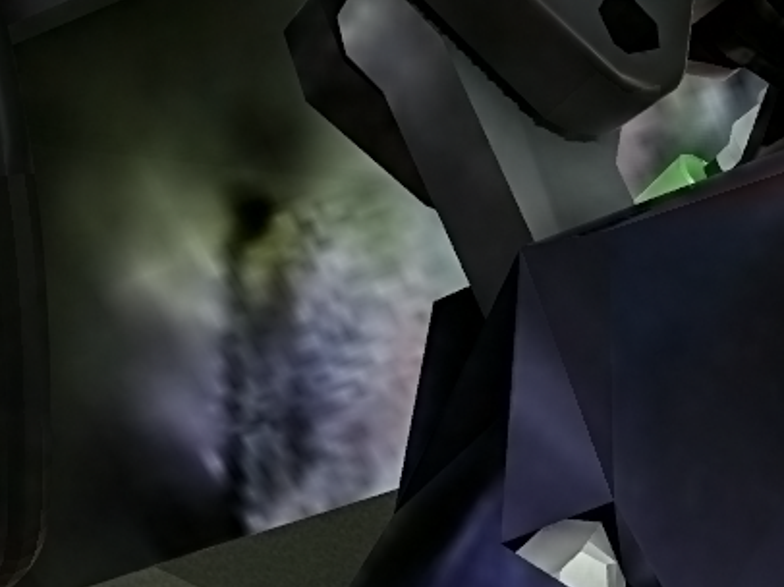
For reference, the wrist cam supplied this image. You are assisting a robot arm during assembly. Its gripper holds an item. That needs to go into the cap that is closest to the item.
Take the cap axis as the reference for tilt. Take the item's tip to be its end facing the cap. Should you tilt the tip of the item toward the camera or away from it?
toward

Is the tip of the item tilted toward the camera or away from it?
away

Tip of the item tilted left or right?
Left

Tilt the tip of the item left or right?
Right

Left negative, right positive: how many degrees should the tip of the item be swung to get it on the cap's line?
9°

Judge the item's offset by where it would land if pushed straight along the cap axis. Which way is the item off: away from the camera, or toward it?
toward

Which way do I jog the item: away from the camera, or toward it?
away
